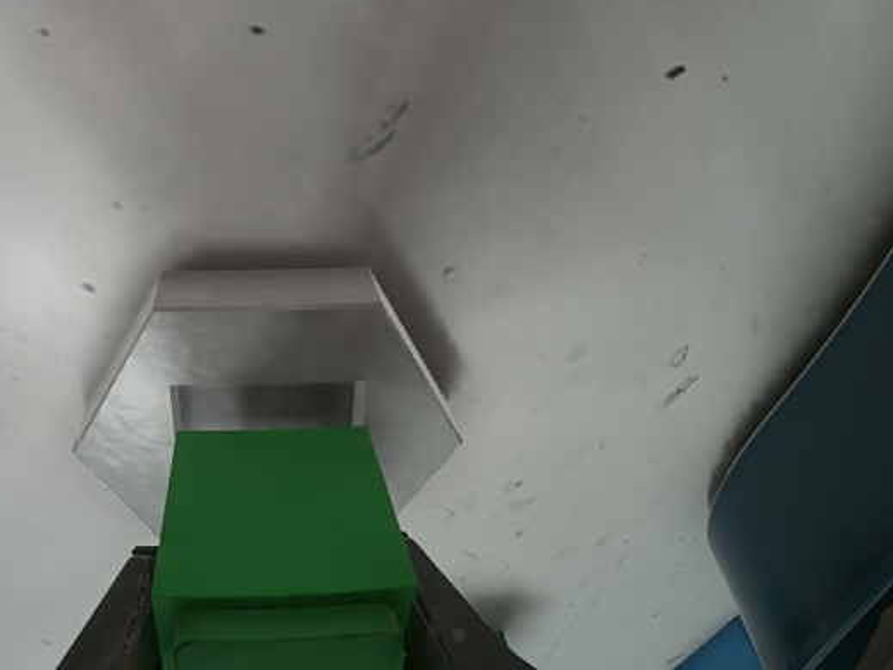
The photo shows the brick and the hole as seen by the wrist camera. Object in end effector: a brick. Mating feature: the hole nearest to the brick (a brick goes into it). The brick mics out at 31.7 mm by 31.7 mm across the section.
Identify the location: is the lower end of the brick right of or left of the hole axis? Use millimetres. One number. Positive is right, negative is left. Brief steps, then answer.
Leading end at [272, 502], hole at [268, 456]
Gap along the axis ≈ 7.4 mm
Pushed straight in, it lands at [271, 474]
Its miss has a component of 1.4 px right
Scale that way ≈ 5.5 px/mm
Offset = 1.4 / 5.5 = 0.3 mm
Answer: 0.3

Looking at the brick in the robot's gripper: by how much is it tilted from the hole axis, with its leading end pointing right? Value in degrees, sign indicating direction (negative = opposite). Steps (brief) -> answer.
Leading end at [272, 502]
30 mm back along its center line: [281, 628]
If it were straight, that would be at [279, 643]
The difference has a component of 2.9 px right
At about 7.12 px/mm, that's 2.9 / 7.12 = 0.4 mm
Its back end leans asin(0.4 / 30) = 1° that way, so its leading end points left
Answer: -1

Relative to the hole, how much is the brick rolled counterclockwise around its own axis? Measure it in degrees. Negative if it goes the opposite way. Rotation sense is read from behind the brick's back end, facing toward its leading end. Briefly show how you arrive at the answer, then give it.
Across its leading end, its midline runs from [182, 503] to [361, 498]
Matched to the hole, that would run from [182, 503] to [361, 497]
So it's rolled about 0°
Answer: 0

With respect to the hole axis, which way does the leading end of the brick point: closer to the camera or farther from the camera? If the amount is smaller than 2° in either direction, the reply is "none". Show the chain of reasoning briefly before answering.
Leading end at [272, 502]
30 mm back along its center line: [281, 628]
If it were straight, that would be at [279, 643]
The difference has a component of 13.6 px closer to the camera
At about 3.5 px/mm, that's 13.6 / 3.5 = 3.9 mm
Its back end leans asin(3.9 / 30) = 7° that way, so its leading end points farther from the camera
Answer: Farther

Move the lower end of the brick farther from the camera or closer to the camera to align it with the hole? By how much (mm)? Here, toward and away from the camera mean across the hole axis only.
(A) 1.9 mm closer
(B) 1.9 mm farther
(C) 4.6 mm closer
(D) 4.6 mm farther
C

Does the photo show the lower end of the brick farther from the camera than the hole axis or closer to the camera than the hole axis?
Farther
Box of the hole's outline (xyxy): [169, 380, 366, 517]
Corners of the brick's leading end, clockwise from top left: [176, 429], [367, 424], [356, 560], [187, 565]
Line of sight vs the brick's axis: 39°
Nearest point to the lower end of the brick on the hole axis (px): [270, 484]
